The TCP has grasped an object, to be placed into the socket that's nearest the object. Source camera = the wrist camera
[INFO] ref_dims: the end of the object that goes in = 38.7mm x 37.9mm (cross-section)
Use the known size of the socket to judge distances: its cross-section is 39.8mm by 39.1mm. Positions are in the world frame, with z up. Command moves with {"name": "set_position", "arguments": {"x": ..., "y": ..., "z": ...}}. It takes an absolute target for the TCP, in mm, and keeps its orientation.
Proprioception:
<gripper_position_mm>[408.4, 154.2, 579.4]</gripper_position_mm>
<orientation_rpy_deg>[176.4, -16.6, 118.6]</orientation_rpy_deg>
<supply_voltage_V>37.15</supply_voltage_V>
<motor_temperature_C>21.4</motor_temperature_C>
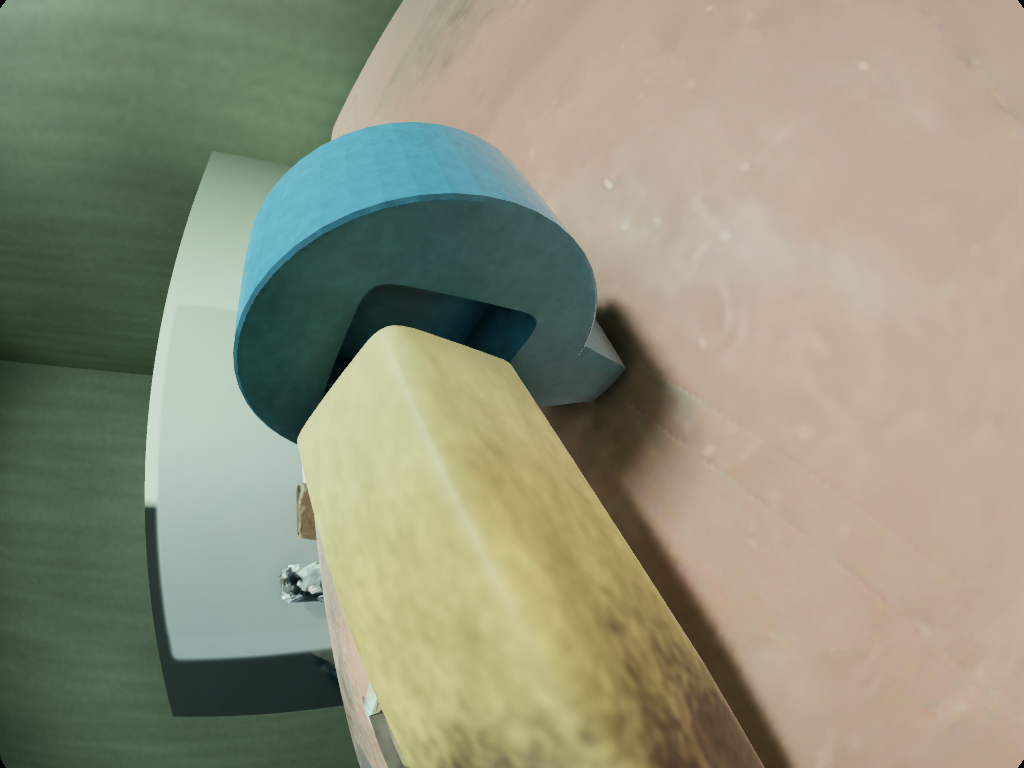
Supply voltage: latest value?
37.15 V
